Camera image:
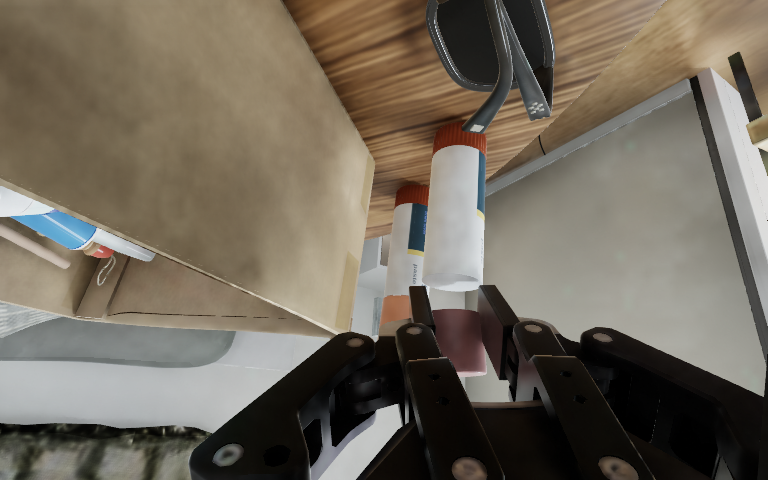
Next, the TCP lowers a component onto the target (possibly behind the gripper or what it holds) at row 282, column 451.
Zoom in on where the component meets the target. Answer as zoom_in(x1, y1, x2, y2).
zoom_in(360, 250, 510, 400)
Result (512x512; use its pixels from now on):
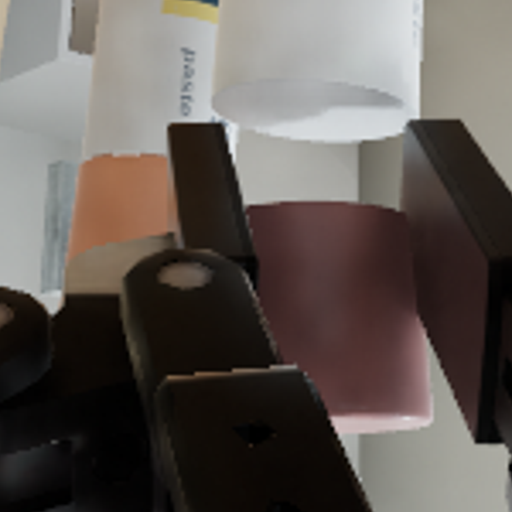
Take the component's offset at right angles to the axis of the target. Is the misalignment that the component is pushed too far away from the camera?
Yes
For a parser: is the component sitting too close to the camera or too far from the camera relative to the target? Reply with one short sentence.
It is too far from the camera.
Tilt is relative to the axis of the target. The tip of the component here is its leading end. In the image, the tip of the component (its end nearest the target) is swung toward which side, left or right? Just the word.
left
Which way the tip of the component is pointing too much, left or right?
It points too much to the left.
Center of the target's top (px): [312, 112]
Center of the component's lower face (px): [306, 225]
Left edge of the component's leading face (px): [198, 226]
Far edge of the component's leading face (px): [305, 247]
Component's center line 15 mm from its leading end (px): [312, 345]
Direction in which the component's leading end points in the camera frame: [0.02, -0.92, 0.39]
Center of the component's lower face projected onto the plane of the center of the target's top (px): [312, 118]
